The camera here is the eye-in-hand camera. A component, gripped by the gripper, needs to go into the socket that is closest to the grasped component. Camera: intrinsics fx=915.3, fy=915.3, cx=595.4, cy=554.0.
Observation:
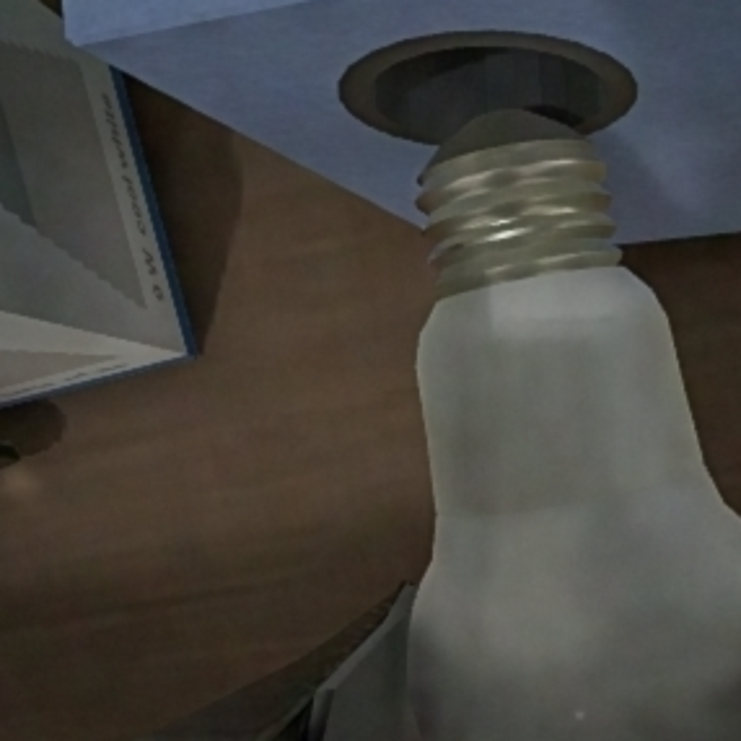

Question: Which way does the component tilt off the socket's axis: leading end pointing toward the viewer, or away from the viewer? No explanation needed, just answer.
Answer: toward
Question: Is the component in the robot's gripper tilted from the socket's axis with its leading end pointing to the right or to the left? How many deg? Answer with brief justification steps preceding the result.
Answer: Leading end at (498, 119)
50 mm back along its center line: (570, 490)
If it were straight, that would be at (517, 500)
The difference has a component of 54.8 px to the right
At about 7.16 px/mm, that's 54.8 / 7.16 = 7.7 mm
Its rear end leans asin(7.7 / 50) = 9° that way, so its leading end points to the left
Answer: 9 degrees left
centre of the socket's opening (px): (490, 99)
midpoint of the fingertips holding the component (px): (602, 580)
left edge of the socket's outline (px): (369, 100)
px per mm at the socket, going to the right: 7.8
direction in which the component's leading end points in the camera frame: [-0.18, -0.96, -0.21]
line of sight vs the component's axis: 76 degrees
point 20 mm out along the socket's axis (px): (498, 258)
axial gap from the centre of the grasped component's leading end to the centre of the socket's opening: 1.8 mm
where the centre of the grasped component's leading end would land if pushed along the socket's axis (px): (497, 104)
